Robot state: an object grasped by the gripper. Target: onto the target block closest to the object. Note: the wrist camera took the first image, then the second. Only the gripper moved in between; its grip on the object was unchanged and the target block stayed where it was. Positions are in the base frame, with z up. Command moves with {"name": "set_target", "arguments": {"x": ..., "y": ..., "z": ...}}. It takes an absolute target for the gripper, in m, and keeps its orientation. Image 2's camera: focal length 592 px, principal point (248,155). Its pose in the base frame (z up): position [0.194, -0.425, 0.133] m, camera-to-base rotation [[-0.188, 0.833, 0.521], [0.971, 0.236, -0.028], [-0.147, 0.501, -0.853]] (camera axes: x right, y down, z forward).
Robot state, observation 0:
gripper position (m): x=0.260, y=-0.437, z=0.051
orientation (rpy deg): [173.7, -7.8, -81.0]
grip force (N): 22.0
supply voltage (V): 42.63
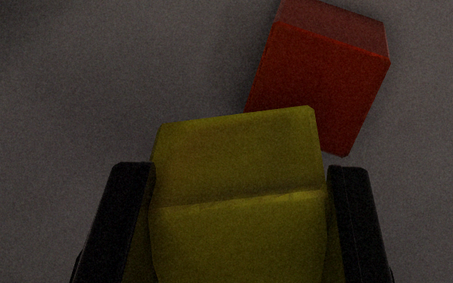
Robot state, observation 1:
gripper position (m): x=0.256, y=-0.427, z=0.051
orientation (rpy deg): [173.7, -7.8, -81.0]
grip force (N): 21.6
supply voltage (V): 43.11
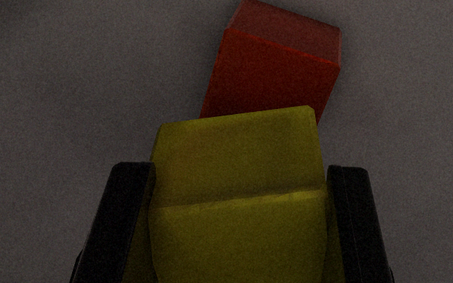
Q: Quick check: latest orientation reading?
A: [173.7, -7.8, -81.0]

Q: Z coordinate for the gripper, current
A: 0.051 m
